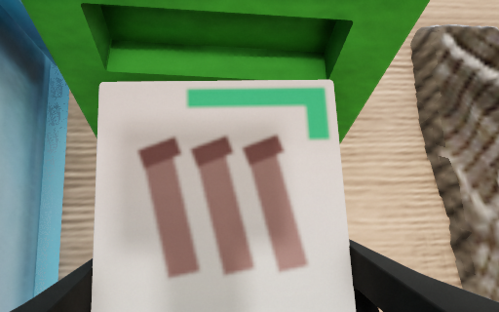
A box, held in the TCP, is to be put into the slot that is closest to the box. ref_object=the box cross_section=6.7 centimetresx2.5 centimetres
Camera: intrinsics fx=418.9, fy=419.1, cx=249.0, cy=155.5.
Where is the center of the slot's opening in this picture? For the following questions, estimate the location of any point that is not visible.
[219, 48]

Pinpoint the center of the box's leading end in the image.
[218, 95]

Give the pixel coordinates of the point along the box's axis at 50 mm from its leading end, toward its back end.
[223, 259]

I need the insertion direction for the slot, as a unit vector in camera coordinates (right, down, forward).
[0.01, -0.91, 0.42]

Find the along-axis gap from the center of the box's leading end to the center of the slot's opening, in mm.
7.0 mm

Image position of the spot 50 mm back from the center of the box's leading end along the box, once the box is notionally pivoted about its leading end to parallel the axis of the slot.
[211, 256]

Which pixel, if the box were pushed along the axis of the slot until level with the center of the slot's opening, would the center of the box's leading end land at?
[219, 77]

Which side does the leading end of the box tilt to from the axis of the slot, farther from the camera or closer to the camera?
Closer

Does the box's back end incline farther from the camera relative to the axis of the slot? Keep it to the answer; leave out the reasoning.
Yes

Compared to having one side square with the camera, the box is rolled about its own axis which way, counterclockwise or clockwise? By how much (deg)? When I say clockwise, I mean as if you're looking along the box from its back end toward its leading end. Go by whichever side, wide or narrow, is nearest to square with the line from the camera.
Clockwise, 1°

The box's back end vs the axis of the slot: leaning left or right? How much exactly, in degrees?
Right, 4°

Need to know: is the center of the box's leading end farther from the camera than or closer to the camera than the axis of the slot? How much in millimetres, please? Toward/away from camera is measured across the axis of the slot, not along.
Farther, 14.3 mm

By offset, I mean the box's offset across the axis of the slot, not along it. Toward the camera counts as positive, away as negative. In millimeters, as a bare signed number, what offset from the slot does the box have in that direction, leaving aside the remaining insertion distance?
-14.3
